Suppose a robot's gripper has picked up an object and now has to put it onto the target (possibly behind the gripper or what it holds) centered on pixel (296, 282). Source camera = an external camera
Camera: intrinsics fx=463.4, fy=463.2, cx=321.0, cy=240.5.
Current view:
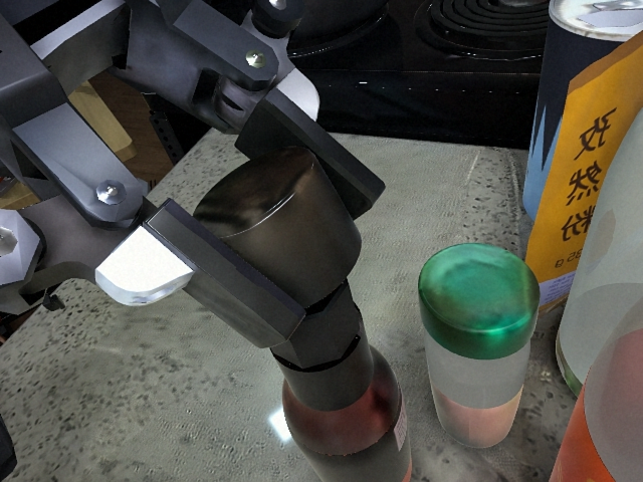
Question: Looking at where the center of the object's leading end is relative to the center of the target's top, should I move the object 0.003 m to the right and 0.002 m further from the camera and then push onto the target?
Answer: Not yet. That move goes the wrong way. Swing the object's top 12.8° to the right and 12.8° nearer to the camera, pivoting on its bottom. Shift the object 0.003 m to the left and 0.002 m further from the camera. Then guide it straight on.

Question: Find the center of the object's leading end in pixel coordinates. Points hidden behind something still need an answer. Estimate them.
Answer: (301, 263)

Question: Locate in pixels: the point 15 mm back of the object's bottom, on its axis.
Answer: (272, 221)

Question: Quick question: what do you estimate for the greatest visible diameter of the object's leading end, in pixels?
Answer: 132

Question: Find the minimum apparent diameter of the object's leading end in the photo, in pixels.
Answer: 74

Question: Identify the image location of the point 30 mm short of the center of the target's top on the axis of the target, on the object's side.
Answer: (265, 200)

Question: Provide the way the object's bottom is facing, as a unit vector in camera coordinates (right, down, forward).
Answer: [0.46, 0.71, 0.53]

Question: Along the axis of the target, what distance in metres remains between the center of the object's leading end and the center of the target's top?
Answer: 0.009 m

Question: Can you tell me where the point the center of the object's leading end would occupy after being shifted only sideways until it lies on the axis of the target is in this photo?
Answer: (288, 261)

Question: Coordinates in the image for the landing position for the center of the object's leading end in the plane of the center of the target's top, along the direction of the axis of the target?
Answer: (309, 284)

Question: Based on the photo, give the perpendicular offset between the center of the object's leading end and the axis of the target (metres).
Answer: 0.004
